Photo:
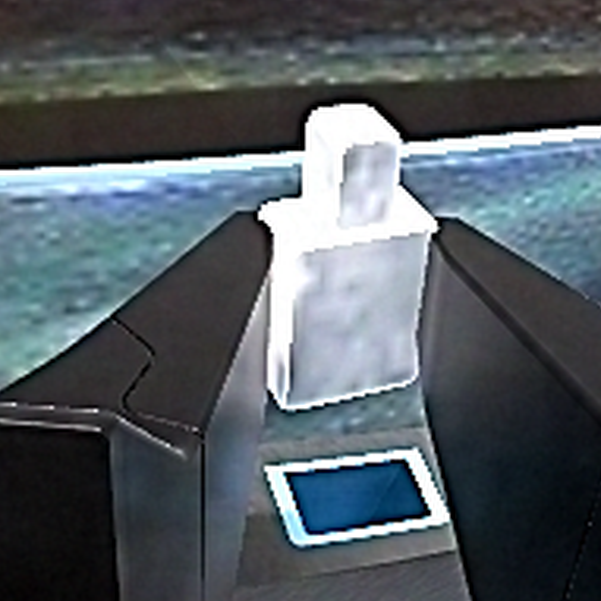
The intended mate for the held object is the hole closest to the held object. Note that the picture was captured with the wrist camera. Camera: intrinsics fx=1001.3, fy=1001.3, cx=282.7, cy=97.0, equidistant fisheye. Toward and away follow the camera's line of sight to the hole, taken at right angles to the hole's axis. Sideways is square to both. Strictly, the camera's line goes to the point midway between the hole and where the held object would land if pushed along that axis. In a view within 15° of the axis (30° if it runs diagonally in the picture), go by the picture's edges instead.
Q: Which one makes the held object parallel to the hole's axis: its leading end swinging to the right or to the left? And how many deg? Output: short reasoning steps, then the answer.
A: Leading end at (335, 376)
30 mm back along its center line: (358, 140)
If it were straight, that would be at (423, 174)
The difference has a component of 75.8 px to the left
At about 10.14 px/mm, that's 75.8 / 10.14 = 7.5 mm
Its back end leans asin(7.5 / 30) = 14° that way, so its leading end points to the right
So: Left, 14°
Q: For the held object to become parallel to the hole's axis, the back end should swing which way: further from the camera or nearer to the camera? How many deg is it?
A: Nearer, 4°
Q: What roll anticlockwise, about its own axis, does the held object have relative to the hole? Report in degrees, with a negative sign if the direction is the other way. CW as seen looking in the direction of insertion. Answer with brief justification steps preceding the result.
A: Across its leading end, its midline runs from (265, 391) to (401, 361)
Matched to the hole, that would run from (264, 389) to (403, 363)
So it's rolled about 2° anticlockwise
So: +2
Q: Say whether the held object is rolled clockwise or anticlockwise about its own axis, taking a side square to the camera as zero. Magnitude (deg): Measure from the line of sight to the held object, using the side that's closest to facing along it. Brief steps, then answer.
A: Across its leading end, its midline runs from (265, 391) to (401, 361)
Square to the camera, that would run from (261, 368) to (409, 383)
So it's rolled about 27° anticlockwise
So: Anticlockwise, 27°
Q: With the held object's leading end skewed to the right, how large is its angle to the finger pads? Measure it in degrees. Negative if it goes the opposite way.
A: 0
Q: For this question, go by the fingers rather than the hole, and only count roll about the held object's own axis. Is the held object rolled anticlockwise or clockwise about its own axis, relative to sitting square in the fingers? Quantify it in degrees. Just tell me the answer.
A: Anticlockwise, 21°
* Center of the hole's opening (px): (359, 495)
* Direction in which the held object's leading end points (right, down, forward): [-0.05, 0.92, 0.39]
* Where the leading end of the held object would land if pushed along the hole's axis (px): (288, 479)
